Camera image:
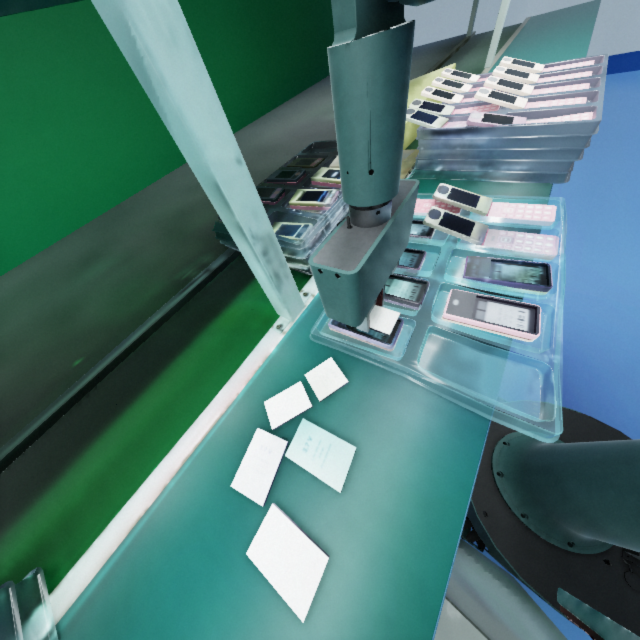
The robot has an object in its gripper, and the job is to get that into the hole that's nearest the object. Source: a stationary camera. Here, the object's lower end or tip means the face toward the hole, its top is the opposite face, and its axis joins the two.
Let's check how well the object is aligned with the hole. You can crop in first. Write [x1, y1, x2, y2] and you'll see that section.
[320, 280, 420, 380]
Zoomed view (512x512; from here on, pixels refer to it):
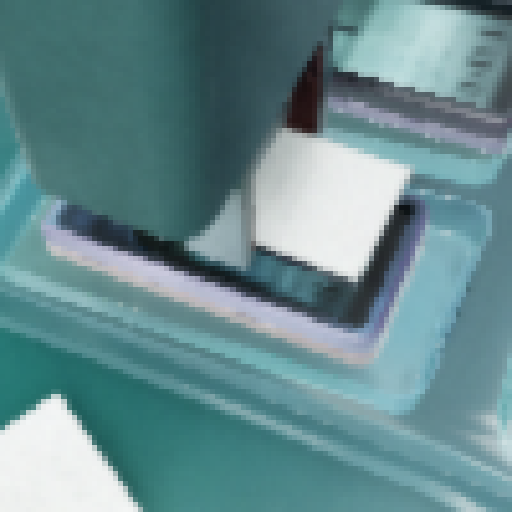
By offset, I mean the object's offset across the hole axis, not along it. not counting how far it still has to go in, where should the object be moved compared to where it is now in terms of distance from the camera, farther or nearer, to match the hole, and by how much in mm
nearer, 7.0 mm
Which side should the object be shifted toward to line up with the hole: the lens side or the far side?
the lens side
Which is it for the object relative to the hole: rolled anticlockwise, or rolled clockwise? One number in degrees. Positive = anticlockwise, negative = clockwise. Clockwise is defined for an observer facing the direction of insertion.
-2.0
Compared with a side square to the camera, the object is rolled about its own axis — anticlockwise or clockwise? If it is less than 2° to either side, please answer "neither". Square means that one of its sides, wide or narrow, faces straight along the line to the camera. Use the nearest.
clockwise
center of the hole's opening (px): [274, 228]
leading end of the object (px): [271, 192]
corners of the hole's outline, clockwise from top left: [197, 141], [416, 206], [363, 329], [137, 249]
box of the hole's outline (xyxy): [137, 141, 416, 329]
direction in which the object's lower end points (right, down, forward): [0.20, 0.58, 0.79]
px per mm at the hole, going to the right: 3.5
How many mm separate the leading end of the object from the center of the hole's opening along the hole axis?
Can't tell exactly at this size: about 0 to 32 mm. A closer look would settle it.
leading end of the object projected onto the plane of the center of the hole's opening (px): [272, 209]
